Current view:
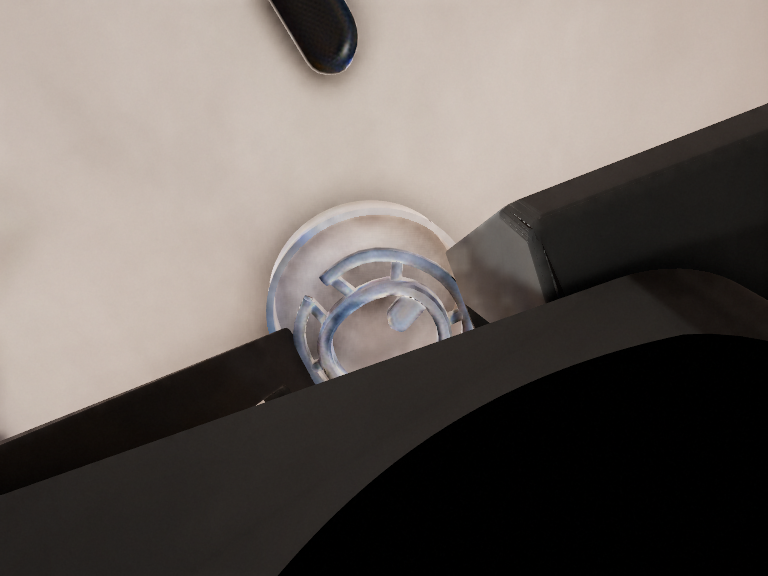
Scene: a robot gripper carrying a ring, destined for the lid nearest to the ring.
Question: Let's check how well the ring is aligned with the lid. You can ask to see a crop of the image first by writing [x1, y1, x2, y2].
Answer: [90, 130, 450, 490]
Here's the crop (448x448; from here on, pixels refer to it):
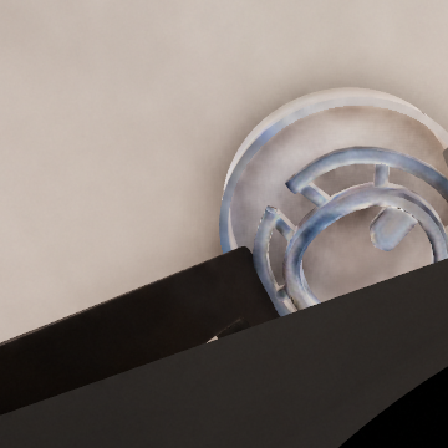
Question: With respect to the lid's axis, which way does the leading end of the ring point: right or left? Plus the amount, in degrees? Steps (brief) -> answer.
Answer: Leading end at [362, 255]
10 mm back along its center line: [362, 286]
If it were straight, that would be at [374, 285]
The difference has a component of 10.8 px left
At about 6.35 px/mm, that's 10.8 / 6.35 = 1.7 mm
Its rear end leans asin(1.7 / 10) = 10° that way, so its leading end points right
Answer: right, 10 deg
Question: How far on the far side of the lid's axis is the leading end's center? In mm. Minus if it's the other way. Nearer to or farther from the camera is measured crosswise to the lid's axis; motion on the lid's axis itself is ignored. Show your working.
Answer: Leading end at [362, 255], lid at [353, 225]
Gap along the axis ≈ 7.2 mm
Pushed straight in, it lands at [355, 237]
Its miss has a component of 11.7 px away from the camera
Scale that way ≈ 4.86 px/mm
Offset = 11.7 / 4.86 = 2.4 mm
Answer: 2.4
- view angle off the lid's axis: 27 deg
